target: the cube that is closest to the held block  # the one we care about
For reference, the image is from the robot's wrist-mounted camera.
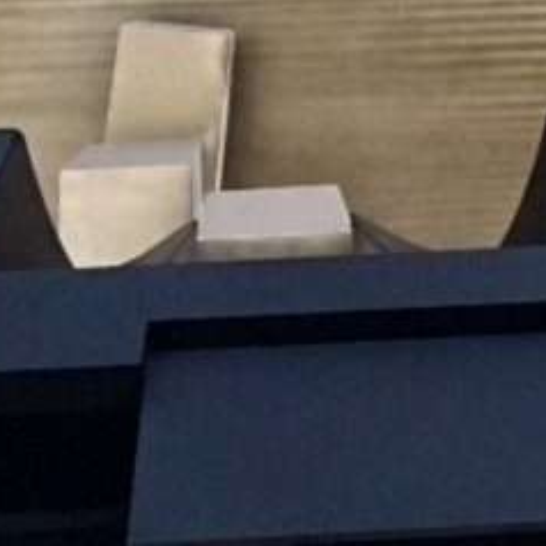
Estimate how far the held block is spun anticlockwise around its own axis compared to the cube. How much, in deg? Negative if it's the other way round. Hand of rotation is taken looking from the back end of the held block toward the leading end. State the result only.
0
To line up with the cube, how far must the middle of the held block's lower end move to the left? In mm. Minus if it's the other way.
31.8
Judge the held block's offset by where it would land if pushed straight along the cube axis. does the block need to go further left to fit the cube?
yes
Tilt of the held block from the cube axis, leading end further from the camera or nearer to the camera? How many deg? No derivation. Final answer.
Nearer, 2°
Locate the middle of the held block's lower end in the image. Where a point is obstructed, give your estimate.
(274, 263)
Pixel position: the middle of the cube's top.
(126, 241)
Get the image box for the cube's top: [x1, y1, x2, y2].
[55, 162, 196, 324]
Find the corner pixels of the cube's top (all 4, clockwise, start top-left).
(58, 170), (193, 162), (196, 315), (55, 324)
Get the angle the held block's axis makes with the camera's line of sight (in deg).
19°
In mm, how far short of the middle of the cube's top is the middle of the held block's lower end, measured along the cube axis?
1.6 mm
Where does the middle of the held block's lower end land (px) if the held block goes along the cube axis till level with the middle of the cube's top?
(274, 260)
